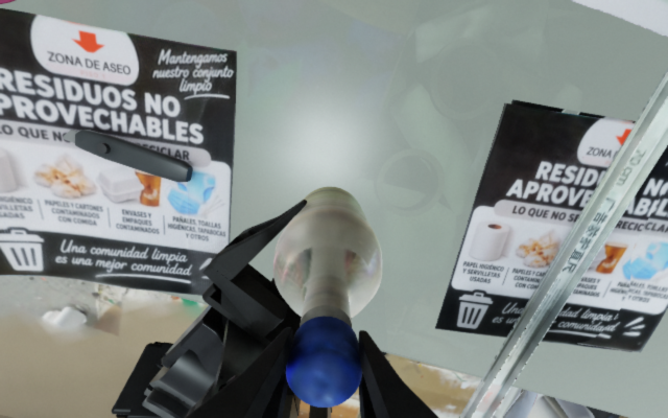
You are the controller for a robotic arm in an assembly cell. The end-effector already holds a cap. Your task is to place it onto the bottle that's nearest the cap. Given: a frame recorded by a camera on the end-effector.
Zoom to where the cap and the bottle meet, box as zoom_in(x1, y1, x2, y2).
zoom_in(240, 268, 390, 418)
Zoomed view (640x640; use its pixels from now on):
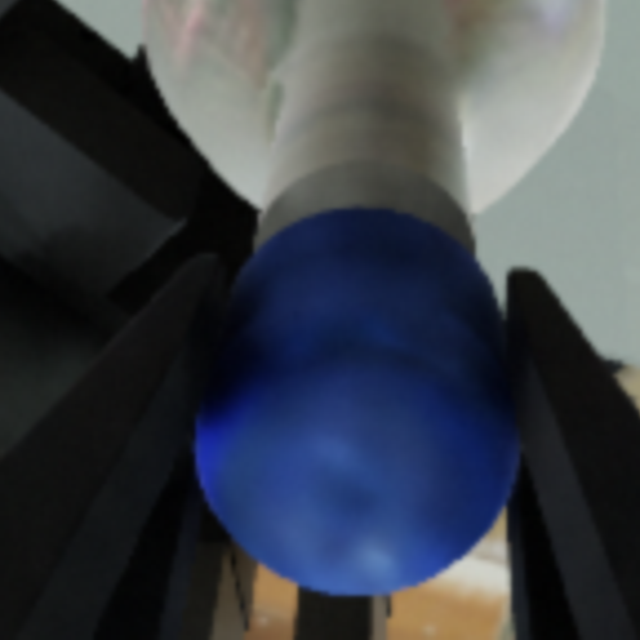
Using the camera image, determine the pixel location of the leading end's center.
(363, 334)
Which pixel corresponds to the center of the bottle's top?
(364, 256)
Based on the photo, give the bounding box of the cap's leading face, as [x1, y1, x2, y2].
[223, 206, 503, 457]
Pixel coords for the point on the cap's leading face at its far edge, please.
(358, 458)
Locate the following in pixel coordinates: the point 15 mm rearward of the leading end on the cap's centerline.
(355, 468)
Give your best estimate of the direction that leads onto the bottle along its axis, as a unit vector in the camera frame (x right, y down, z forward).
[0.00, -0.25, 0.97]
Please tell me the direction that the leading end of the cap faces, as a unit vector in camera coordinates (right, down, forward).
[0.01, -0.15, 0.99]
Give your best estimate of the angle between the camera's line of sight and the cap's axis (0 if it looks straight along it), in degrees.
40°
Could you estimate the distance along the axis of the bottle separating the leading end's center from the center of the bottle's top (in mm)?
8 mm
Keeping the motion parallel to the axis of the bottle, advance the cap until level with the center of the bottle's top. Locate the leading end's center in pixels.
(365, 273)
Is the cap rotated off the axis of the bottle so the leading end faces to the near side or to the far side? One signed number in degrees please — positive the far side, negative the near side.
6
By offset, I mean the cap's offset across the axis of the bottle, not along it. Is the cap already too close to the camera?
No
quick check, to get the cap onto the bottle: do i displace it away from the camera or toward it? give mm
toward the camera, 2 mm
